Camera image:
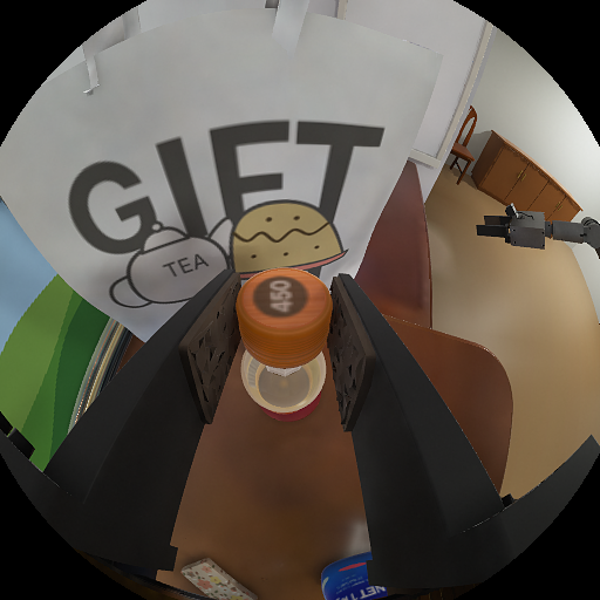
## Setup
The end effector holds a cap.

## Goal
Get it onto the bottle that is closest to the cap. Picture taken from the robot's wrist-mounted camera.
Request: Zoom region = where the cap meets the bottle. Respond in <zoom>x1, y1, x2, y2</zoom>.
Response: <zoom>200, 270, 390, 460</zoom>
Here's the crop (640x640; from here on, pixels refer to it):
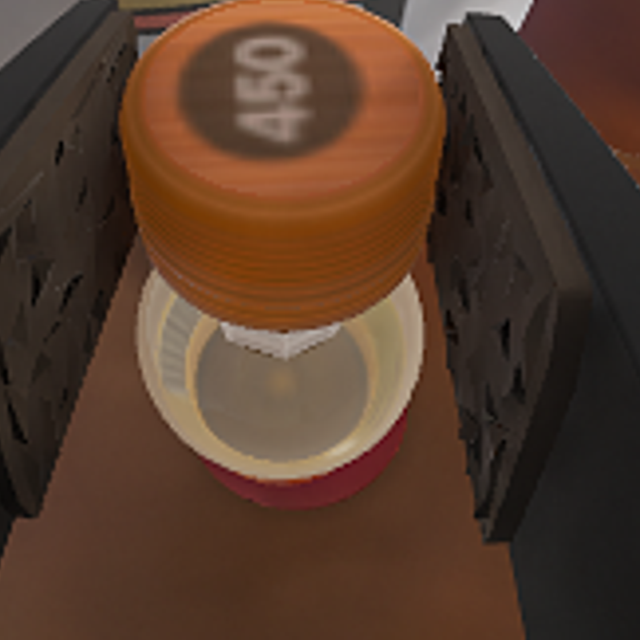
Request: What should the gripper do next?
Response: Tilt the cap's top 16° toward the viewer, pivoting on its bottom. Shift the cap 5 mm away from the viewer. Then push it straight on.
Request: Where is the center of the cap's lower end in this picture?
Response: (283, 206)
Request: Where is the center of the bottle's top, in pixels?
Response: (277, 262)
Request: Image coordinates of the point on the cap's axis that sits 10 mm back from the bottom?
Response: (282, 147)
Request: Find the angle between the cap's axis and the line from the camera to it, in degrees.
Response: 36
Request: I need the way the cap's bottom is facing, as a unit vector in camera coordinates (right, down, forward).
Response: [-0.05, 0.69, 0.72]
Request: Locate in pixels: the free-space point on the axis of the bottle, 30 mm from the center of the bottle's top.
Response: (276, 193)
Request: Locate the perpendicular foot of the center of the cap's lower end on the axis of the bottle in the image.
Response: (275, 164)
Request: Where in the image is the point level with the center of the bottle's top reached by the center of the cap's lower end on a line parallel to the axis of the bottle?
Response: (283, 292)
